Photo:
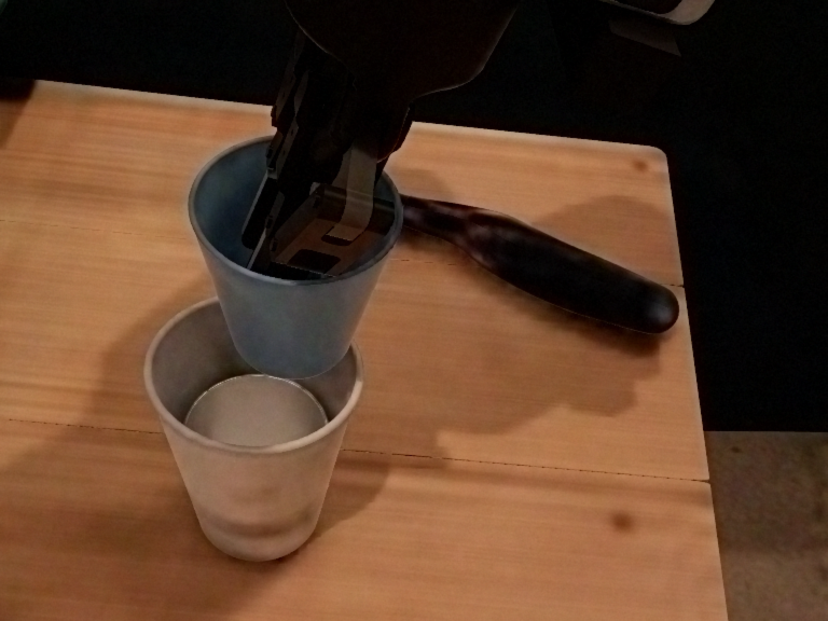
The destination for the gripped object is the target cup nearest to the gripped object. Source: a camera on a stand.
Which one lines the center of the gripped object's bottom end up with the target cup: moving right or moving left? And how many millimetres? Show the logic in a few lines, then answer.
Bottom at (291, 335), target cup at (254, 367)
Gap along the axis ≈ 6.5 mm
Pushed straight in, it lands at (291, 345)
Its miss has a component of 36.5 px right
Scale that way ≈ 2.31 px/mm
Offset = 36.5 / 2.31 = 15.8 mm
Answer: left, 15.8 mm
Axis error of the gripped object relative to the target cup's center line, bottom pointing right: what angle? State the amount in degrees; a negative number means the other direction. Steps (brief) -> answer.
Bottom at (291, 335)
50 mm back along its center line: (295, 257)
If it were straight, that would be at (294, 252)
The difference has a component of 1.2 px right
At about 2.47 px/mm, that's 1.2 / 2.47 = 0.5 mm
Its tail end leans asin(0.5 / 50) = 1° that way, so its bottom points left
Answer: -1
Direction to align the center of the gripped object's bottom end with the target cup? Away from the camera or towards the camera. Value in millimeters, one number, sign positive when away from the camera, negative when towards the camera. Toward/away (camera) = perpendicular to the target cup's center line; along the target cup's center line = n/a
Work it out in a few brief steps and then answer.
Bottom at (291, 335), target cup at (254, 367)
Gap along the axis ≈ 6.5 mm
Pushed straight in, it lands at (291, 345)
Its miss has a component of 22.0 px away from the camera
Scale that way ≈ 1.72 px/mm
Offset = 22.0 / 1.72 = 12.8 mm
Answer: -12.8
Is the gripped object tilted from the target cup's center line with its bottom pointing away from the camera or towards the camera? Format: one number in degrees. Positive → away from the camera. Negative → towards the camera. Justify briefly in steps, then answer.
Bottom at (291, 335)
50 mm back along its center line: (295, 257)
If it were straight, that would be at (294, 252)
The difference has a component of 4.6 px towards the camera
At about 1.7 px/mm, that's 4.6 / 1.7 = 2.7 mm
Its tail end leans asin(2.7 / 50) = 3° that way, so its bottom points away from the camera
Answer: 3
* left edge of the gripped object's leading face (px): (233, 334)
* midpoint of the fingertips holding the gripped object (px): (269, 259)
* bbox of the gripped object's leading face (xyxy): [233, 291, 349, 381]
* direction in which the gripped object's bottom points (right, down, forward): [-0.10, 0.65, 0.75]
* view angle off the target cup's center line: 41°
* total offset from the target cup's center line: 20.4 mm
